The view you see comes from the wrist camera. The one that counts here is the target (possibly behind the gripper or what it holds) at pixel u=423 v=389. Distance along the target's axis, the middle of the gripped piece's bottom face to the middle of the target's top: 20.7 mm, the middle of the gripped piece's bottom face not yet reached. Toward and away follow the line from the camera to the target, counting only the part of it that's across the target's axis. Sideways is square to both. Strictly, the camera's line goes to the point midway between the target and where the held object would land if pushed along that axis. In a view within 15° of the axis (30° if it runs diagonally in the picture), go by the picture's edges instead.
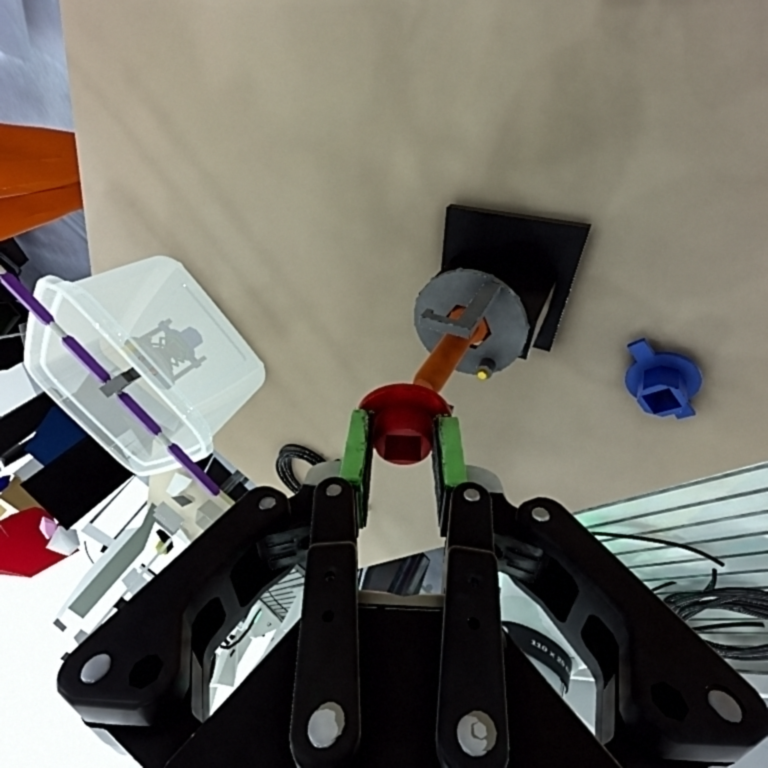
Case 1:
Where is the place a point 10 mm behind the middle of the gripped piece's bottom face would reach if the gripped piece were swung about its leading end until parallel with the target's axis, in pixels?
(392, 434)
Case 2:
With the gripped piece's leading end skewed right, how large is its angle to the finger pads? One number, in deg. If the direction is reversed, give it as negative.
+0.4
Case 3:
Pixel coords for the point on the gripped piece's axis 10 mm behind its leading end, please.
(403, 436)
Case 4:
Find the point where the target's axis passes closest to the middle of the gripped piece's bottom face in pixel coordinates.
(403, 418)
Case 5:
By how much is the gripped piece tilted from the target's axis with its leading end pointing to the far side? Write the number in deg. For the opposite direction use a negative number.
+10.2
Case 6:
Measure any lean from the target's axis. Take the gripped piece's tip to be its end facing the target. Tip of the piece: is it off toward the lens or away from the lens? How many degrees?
Away from the lens, 10.2°
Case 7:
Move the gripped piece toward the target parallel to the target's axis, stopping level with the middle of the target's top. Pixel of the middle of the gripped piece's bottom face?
(423, 389)
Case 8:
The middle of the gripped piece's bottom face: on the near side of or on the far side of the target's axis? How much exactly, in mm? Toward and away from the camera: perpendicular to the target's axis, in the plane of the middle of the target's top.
0.3 mm to the near side
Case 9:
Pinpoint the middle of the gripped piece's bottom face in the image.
(403, 418)
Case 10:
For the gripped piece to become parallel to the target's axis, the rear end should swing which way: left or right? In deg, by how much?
22.9° left
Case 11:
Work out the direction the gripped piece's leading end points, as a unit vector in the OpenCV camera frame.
[0.06, -0.65, 0.76]
